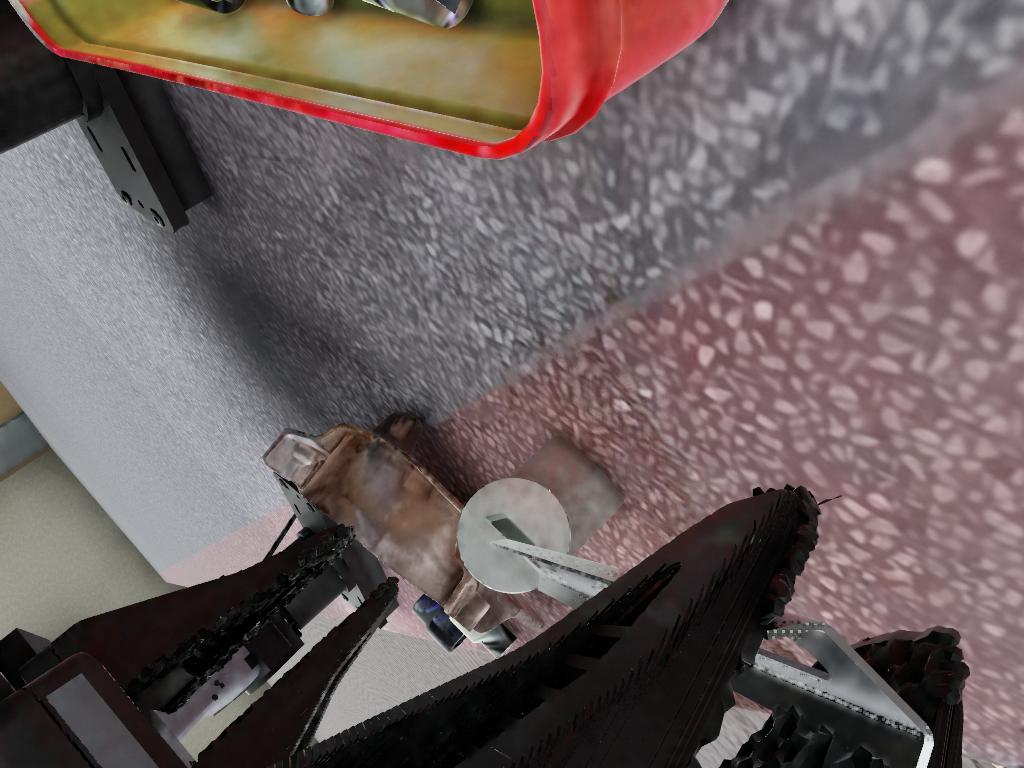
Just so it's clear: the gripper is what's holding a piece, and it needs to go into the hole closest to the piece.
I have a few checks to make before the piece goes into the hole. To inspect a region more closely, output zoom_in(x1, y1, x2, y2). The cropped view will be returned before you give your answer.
zoom_in(430, 460, 610, 640)
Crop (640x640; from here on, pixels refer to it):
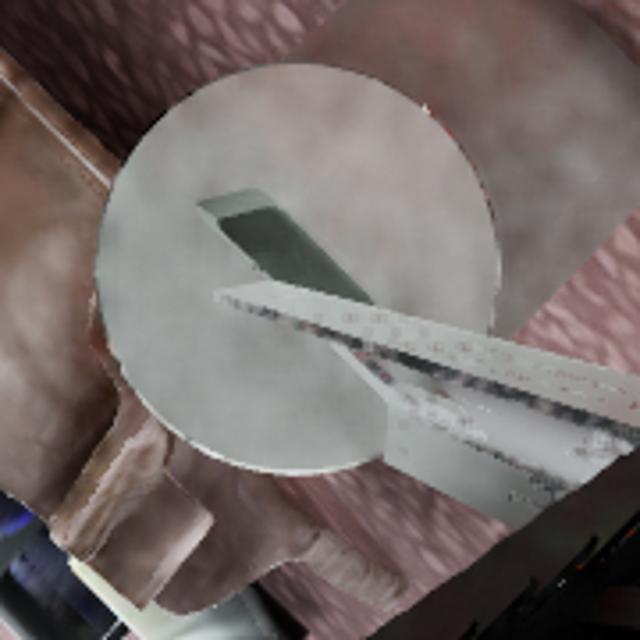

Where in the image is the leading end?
(318, 359)

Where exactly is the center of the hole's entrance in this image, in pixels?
(296, 264)

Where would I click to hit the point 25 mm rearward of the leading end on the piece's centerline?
(375, 381)

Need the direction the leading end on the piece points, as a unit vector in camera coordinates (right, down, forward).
[-0.17, 0.14, 0.97]

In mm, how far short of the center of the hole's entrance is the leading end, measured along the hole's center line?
Hard to tell when looking along the axis: about 1 to 31 mm. A look from the side would settle it.

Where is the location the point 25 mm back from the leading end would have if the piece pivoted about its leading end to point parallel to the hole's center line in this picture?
(304, 355)

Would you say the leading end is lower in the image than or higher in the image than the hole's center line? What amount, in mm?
lower, 9.2 mm

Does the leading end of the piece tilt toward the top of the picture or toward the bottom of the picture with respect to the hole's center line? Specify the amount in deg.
up, 4 degrees

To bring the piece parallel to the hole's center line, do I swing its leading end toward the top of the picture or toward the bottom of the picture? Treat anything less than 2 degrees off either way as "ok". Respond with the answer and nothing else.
down

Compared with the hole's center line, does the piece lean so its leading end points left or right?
left

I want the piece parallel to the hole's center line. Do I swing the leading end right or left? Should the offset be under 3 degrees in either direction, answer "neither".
right
